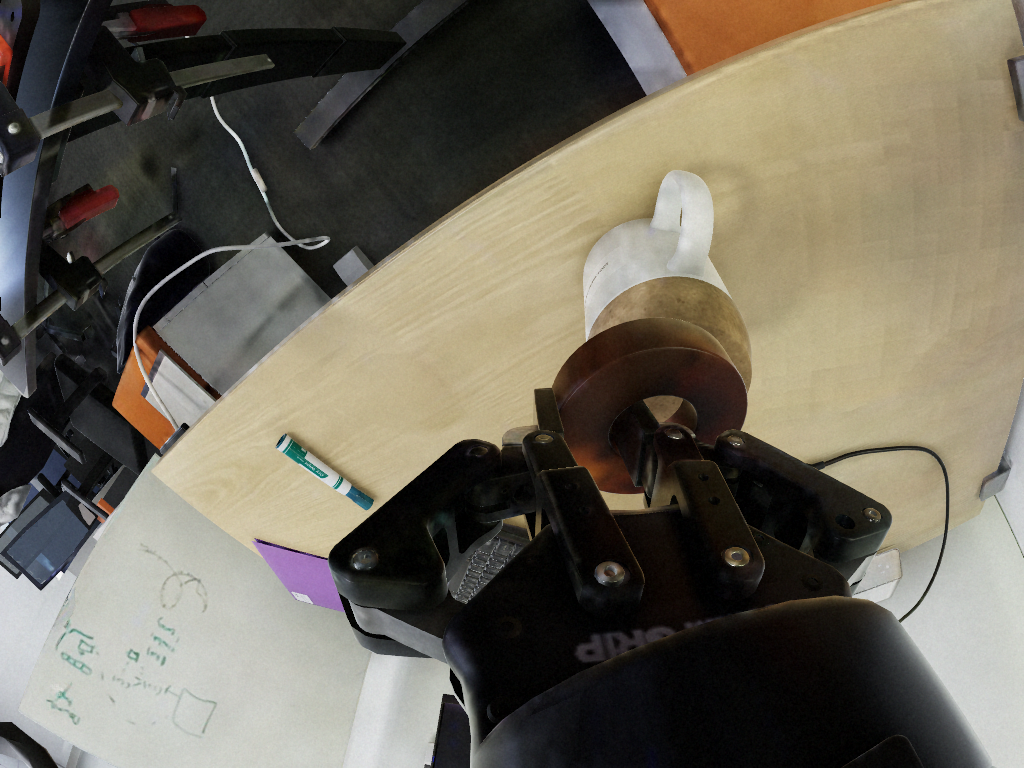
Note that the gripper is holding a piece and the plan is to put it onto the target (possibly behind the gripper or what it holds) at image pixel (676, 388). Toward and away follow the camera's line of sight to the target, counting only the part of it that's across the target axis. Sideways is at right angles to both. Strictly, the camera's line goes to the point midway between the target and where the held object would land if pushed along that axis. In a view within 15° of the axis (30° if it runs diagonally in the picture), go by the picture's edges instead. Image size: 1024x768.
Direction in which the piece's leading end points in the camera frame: [-0.01, -0.63, 0.78]

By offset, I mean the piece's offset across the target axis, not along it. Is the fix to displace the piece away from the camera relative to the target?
Yes

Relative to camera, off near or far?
Near

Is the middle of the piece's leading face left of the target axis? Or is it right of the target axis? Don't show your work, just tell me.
Left

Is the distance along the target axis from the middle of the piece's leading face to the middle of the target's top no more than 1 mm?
No
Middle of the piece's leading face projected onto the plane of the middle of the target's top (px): (636, 356)
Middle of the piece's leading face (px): (642, 398)
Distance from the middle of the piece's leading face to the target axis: 28 mm
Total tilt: 8°
